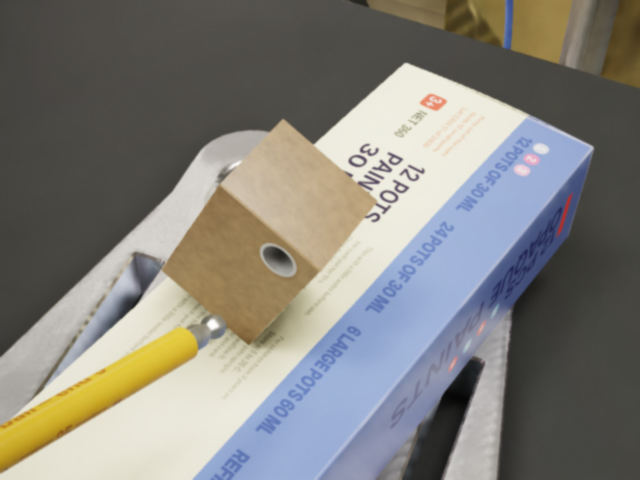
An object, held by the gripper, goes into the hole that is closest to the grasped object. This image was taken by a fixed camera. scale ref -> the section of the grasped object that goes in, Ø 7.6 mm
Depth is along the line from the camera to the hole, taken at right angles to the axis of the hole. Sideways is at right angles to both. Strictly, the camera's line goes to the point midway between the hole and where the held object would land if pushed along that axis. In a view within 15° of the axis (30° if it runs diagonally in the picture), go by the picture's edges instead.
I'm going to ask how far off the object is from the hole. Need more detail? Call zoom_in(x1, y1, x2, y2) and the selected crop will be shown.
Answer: zoom_in(140, 190, 410, 460)
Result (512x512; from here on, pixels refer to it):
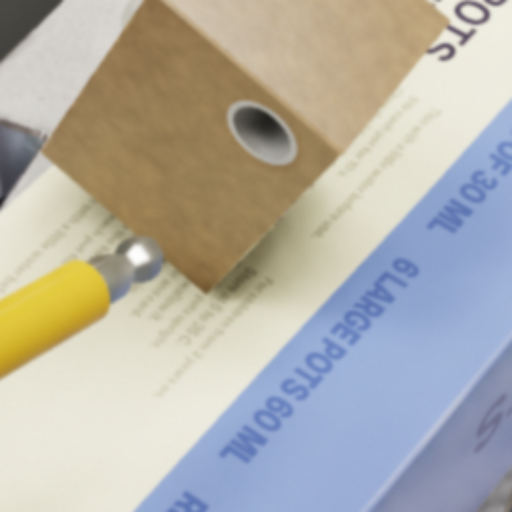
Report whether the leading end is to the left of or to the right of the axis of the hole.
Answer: Left
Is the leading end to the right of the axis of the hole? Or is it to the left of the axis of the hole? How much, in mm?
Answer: 0.7 mm left
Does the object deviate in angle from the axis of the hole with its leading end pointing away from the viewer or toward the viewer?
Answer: Away
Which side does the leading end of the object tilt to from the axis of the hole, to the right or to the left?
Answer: Right
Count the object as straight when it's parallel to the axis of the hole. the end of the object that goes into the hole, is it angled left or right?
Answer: right
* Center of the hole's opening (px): (261, 133)
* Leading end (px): (151, 252)
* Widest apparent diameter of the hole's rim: 68 px
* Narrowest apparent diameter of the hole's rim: 38 px
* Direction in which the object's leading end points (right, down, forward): [0.56, -0.31, 0.77]
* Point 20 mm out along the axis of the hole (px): (171, 238)
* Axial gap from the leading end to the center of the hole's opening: 23.1 mm
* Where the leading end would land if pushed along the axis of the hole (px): (256, 130)
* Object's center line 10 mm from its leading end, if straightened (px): (101, 309)
